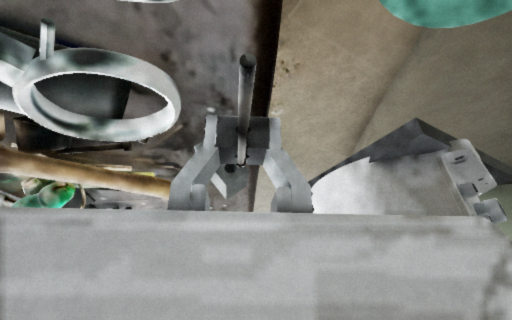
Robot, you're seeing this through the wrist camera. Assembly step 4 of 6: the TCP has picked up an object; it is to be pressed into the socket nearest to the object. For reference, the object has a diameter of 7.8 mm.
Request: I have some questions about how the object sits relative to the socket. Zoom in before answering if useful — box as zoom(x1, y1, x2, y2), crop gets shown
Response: zoom(190, 100, 290, 200)
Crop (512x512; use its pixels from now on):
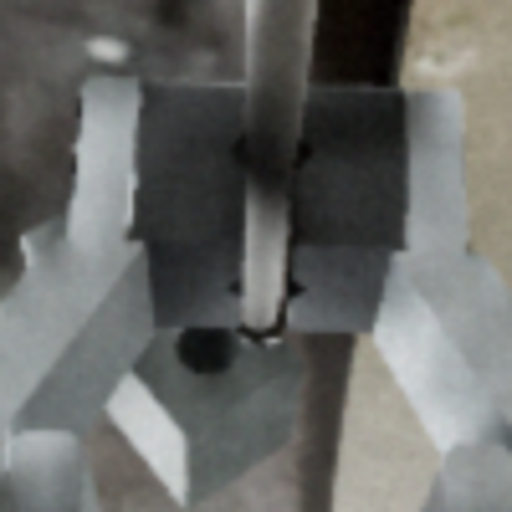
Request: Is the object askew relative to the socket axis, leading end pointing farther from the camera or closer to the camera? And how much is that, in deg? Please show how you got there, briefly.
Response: Leading end at (258, 319)
50 mm back along its center line: (265, 224)
If it were straight, that would be at (271, 96)
The difference has a component of 115.4 px closer to the camera
At about 7.62 px/mm, that's 115.4 / 7.62 = 15.1 mm
Its tail end leans asin(15.1 / 50) = 18° that way, so its leading end points farther from the camera
Answer: Farther, 18°
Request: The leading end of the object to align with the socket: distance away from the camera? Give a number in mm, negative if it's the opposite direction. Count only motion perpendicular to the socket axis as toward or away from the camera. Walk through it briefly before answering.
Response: Leading end at (258, 319), socket at (207, 346)
Gap along the axis ≈ 2.1 mm
Pushed straight in, it lands at (258, 326)
Its miss has a component of 21.3 px farther from the camera
Scale that way ≈ 6.34 px/mm
Offset = 21.3 / 6.34 = 3.4 mm
Answer: -3.4
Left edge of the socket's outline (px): (175, 345)
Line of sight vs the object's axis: 12°
